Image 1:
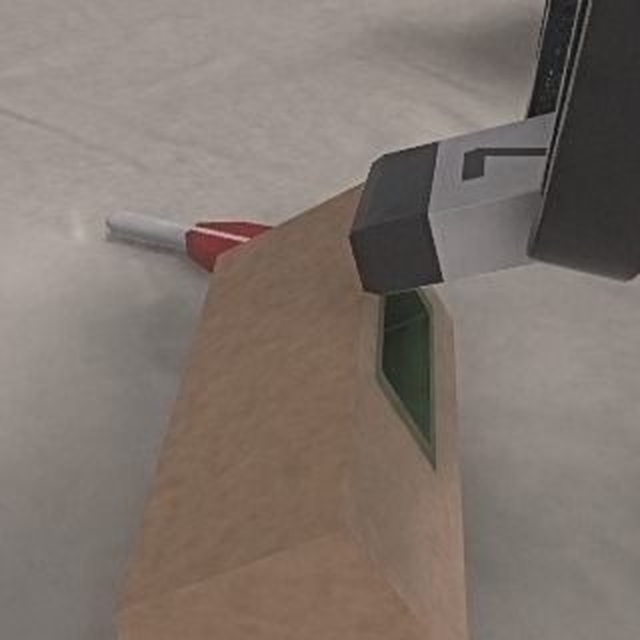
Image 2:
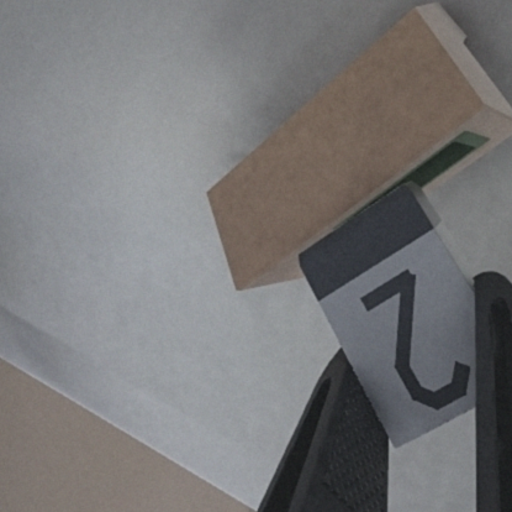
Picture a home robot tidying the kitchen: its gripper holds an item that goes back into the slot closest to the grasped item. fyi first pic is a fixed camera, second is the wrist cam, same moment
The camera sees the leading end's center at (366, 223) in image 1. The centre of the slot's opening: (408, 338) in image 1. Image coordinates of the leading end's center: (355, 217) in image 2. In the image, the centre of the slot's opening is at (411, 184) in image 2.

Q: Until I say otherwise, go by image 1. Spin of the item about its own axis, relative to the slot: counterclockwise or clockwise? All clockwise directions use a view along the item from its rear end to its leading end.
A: clockwise
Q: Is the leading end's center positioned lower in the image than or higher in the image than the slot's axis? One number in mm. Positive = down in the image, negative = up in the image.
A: -15
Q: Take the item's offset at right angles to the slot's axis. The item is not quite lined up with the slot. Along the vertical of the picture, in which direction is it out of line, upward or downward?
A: Upward
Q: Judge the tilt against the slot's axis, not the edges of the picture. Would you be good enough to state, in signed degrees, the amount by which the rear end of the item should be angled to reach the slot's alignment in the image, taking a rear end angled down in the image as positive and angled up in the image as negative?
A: -13°
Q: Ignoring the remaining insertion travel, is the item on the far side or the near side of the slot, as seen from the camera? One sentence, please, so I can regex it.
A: It is on the near side.
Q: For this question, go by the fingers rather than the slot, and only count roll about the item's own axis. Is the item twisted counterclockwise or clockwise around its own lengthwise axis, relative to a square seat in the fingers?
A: clockwise
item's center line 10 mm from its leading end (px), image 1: (450, 204)
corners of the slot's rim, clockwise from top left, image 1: (387, 242), (429, 313), (430, 447), (381, 370)
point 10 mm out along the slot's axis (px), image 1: (477, 308)
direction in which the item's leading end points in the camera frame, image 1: [-0.95, 0.16, 0.28]
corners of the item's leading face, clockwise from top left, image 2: (294, 256), (404, 182), (414, 178), (312, 247)
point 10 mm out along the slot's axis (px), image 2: (434, 224)
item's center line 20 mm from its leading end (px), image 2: (413, 317)
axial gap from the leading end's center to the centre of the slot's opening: 5 mm
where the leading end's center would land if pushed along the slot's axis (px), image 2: (345, 195)
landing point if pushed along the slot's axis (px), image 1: (332, 240)
